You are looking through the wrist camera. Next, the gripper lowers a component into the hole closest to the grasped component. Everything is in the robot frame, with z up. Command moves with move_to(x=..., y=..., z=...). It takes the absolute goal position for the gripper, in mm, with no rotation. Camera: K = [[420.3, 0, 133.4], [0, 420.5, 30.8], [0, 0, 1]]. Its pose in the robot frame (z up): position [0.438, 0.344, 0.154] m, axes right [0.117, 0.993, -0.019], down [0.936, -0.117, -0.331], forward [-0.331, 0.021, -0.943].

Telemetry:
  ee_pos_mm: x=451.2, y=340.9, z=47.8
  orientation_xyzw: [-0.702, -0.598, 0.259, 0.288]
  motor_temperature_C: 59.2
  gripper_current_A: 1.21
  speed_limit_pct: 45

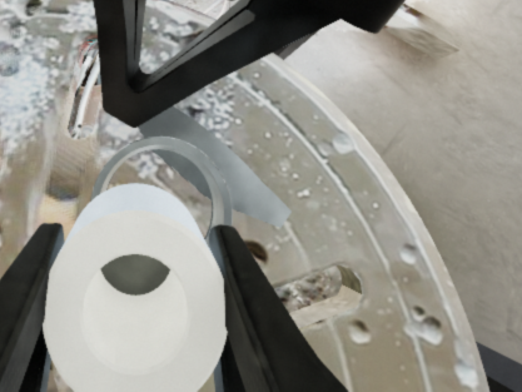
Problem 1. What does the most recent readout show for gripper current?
1.21 A

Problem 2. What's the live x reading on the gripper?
451.2 mm
